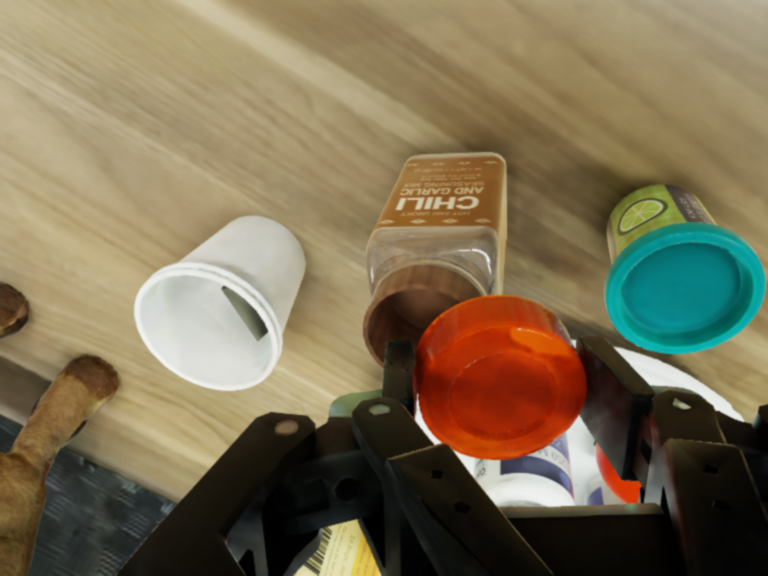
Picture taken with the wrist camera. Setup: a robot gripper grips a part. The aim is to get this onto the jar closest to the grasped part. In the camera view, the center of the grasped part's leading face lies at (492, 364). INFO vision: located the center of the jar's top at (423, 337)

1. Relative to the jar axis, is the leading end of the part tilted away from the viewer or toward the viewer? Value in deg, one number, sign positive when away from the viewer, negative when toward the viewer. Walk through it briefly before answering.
Leading end at (492, 364)
10 mm back along its center line: (499, 385)
If it were straight, that would be at (490, 388)
The difference has a component of 3.0 px toward the viewer
At about 2.89 px/mm, that's 3.0 / 2.89 = 1.0 mm
Its back end leans asin(1.0 / 10) = 6° that way, so its leading end points away from the viewer
Answer: 6

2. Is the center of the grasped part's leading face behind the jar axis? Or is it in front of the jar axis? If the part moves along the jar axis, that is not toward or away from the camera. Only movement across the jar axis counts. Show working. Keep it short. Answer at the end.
Leading end at (492, 364), jar at (423, 337)
Gap along the axis ≈ 8.5 mm
Pushed straight on, it lands at (493, 345)
Its miss has a component of 3.0 px toward the viewer
Scale that way ≈ 2.72 px/mm
Offset = 3.0 / 2.72 = 1.1 mm
Answer: In front

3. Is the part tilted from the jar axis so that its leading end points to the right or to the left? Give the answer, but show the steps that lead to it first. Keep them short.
Leading end at (492, 364)
10 mm back along its center line: (499, 385)
If it were straight, that would be at (490, 388)
The difference has a component of 7.8 px to the right
At about 3.86 px/mm, that's 7.8 / 3.86 = 2.0 mm
Its back end leans asin(2.0 / 10) = 12° that way, so its leading end points to the left
Answer: Left

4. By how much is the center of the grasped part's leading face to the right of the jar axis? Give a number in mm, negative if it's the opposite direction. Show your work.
Leading end at (492, 364), jar at (423, 337)
Gap along the axis ≈ 8.5 mm
Pushed straight on, it lands at (493, 345)
Its miss has a component of 71.0 px to the right
Scale that way ≈ 3.44 px/mm
Offset = 71.0 / 3.44 = 20.6 mm
Answer: 20.6
